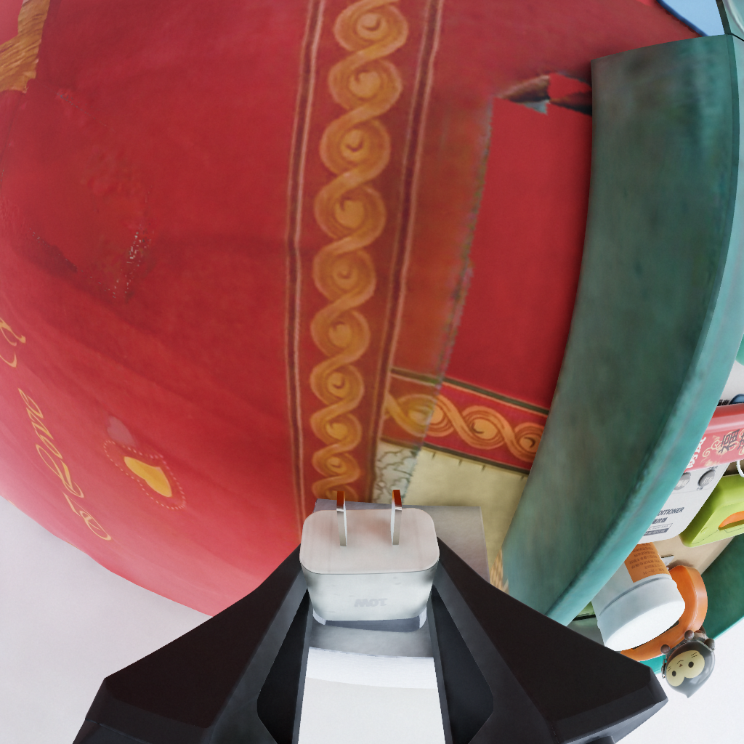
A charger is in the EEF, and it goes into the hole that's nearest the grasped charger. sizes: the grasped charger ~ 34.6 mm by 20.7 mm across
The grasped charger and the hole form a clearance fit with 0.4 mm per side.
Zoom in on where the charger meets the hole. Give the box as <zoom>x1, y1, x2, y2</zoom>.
<zoom>230, 420, 460, 650</zoom>
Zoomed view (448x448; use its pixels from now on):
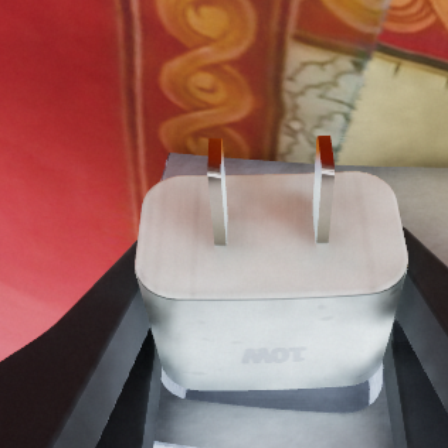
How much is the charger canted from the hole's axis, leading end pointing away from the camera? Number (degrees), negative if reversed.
-1
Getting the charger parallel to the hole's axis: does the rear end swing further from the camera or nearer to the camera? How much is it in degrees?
1° nearer
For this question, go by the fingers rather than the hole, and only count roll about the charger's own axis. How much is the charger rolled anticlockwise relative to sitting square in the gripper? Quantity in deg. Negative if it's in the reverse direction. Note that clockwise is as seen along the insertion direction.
1
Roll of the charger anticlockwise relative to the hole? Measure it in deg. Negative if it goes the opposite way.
8
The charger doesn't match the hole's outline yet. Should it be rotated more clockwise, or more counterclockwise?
It should be rotated more clockwise.
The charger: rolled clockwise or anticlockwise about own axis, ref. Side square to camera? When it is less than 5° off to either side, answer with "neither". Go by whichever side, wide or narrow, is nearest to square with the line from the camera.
neither
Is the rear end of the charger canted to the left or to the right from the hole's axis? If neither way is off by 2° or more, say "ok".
ok
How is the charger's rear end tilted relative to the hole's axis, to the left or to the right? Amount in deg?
1° right
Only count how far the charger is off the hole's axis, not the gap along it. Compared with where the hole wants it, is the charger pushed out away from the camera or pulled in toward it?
Pushed out
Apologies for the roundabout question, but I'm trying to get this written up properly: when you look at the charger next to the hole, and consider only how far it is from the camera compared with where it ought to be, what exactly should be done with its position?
Move it closer to the camera
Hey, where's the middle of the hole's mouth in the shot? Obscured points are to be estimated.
(272, 349)
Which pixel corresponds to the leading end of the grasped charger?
(271, 336)
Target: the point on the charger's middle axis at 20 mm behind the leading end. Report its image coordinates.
(271, 273)
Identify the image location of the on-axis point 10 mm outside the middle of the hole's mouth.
(271, 323)
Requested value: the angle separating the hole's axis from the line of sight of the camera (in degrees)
25
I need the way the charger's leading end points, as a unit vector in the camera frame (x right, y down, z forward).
[0.00, 0.88, 0.47]
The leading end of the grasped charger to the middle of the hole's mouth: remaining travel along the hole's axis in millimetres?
2.0 mm
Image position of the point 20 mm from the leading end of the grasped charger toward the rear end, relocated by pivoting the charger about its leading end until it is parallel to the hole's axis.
(267, 276)
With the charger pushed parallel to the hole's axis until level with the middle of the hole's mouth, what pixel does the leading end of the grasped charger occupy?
(271, 341)
